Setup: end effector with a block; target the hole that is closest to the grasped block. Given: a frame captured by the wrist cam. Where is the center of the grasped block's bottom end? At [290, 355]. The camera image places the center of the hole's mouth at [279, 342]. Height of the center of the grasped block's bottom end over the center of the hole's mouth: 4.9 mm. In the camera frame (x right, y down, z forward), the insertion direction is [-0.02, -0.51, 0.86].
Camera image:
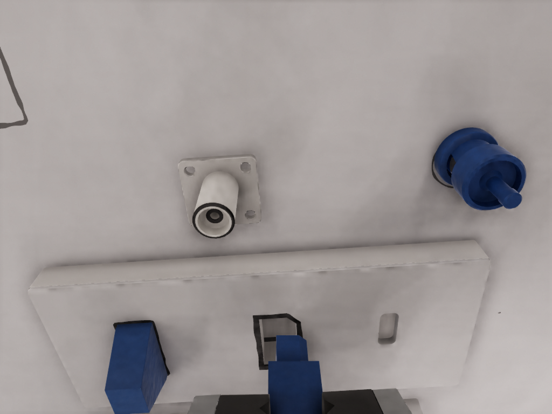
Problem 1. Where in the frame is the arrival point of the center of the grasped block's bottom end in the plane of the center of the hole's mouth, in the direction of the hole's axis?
[289, 340]
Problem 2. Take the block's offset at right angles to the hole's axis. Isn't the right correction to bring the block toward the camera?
No
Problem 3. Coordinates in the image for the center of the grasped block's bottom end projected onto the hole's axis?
[280, 357]
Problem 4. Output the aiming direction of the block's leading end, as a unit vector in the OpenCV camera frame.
[-0.01, -0.57, 0.82]
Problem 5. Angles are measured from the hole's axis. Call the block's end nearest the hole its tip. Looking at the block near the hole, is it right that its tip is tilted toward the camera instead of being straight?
Yes
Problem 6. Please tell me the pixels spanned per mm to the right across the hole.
3.7
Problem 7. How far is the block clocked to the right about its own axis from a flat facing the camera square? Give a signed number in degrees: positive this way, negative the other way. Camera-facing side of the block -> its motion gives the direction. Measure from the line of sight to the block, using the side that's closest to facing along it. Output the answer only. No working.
4
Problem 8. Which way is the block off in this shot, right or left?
It's off to the right.
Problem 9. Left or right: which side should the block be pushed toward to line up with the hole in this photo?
left
